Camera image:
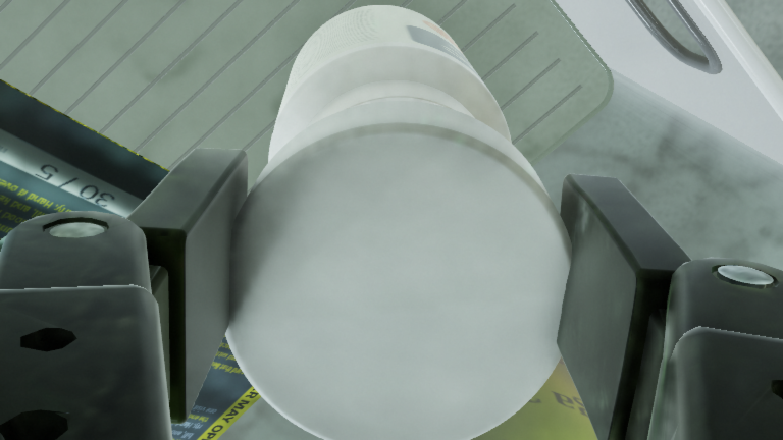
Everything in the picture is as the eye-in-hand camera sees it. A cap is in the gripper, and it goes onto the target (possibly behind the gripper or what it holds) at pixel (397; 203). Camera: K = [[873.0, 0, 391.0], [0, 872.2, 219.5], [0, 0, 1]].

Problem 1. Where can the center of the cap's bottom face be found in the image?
[397, 258]

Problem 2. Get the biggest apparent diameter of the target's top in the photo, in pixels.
220

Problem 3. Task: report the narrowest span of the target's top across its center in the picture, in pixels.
204

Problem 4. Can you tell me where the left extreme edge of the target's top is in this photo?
[288, 220]

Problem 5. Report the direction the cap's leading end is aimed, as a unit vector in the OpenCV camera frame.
[0.01, -0.32, 0.95]

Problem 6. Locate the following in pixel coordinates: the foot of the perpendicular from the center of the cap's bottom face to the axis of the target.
[411, 284]

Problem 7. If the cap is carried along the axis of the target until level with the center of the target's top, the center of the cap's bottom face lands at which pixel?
[386, 182]

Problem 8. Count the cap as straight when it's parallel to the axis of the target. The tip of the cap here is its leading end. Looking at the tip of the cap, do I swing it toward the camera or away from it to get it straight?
Toward

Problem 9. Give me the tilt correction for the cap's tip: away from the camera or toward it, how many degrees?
Toward the camera, 2°

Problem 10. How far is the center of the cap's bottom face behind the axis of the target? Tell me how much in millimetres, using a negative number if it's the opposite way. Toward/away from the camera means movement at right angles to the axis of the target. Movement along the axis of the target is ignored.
-4

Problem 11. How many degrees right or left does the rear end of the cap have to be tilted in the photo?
3° right.
